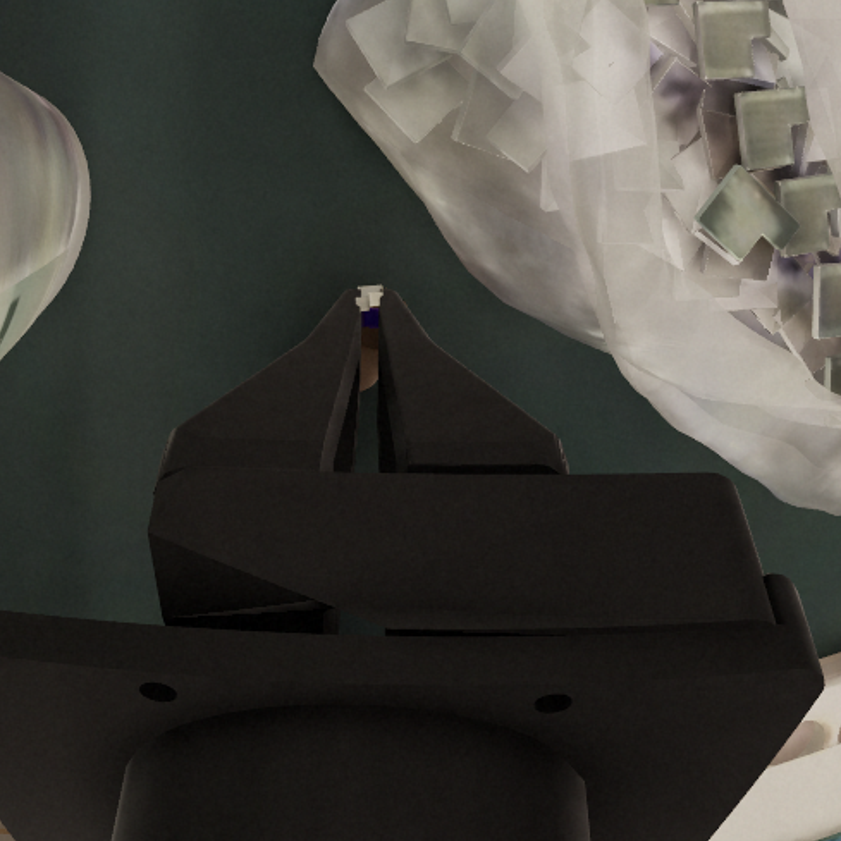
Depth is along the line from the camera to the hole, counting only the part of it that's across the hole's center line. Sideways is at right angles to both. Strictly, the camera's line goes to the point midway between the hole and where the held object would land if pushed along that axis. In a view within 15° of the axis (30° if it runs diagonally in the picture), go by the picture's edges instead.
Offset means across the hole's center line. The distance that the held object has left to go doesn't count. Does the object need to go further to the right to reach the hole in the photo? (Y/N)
Y
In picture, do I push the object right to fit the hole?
Yes
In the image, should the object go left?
No
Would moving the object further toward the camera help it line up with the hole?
Yes
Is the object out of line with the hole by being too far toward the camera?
No
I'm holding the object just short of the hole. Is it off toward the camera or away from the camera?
It's off away from the camera.
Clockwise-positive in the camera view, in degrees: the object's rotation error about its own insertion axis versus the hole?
-7.4°
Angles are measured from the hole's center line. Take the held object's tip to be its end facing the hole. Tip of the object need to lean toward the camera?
Yes
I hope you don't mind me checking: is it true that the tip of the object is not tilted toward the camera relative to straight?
Yes
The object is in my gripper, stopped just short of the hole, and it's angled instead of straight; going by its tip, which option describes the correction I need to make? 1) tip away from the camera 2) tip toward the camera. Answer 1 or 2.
2
